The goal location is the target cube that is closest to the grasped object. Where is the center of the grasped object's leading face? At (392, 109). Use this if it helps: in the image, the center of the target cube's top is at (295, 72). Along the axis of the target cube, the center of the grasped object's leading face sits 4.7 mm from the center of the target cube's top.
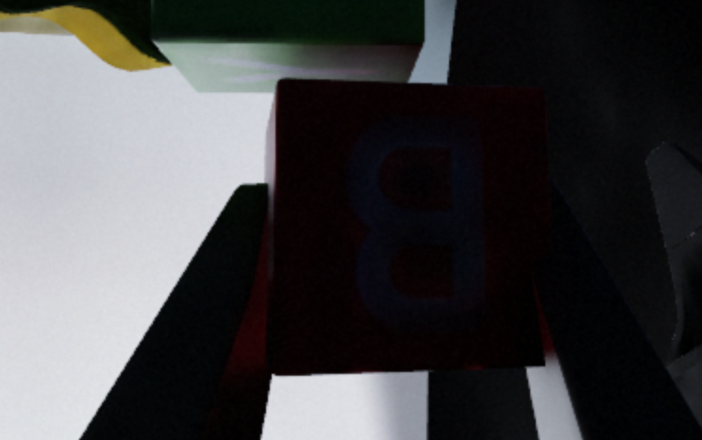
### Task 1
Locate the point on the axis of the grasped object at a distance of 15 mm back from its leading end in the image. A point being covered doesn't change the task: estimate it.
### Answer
(392, 233)

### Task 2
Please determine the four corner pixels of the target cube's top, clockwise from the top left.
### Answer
(145, 41), (426, 44), (406, 95), (193, 94)

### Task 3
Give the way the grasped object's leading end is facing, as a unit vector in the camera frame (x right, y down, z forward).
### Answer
[-0.02, -0.98, 0.21]

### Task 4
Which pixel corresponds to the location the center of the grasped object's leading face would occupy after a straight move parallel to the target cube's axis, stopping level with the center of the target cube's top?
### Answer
(391, 71)

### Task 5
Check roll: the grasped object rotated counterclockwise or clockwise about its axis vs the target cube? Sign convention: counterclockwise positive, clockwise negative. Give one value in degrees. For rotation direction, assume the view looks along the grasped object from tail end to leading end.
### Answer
-7

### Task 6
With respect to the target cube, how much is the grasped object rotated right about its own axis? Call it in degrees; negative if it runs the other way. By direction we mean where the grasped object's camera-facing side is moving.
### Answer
7

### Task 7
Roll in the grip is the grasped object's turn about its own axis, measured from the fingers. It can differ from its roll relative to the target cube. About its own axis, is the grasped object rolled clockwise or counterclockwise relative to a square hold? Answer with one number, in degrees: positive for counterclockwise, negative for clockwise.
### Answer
-12

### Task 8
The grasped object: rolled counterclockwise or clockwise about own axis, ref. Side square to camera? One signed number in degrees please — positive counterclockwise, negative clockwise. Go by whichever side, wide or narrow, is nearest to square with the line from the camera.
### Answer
-10

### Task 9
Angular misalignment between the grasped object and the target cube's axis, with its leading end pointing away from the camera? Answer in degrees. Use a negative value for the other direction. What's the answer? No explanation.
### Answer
2
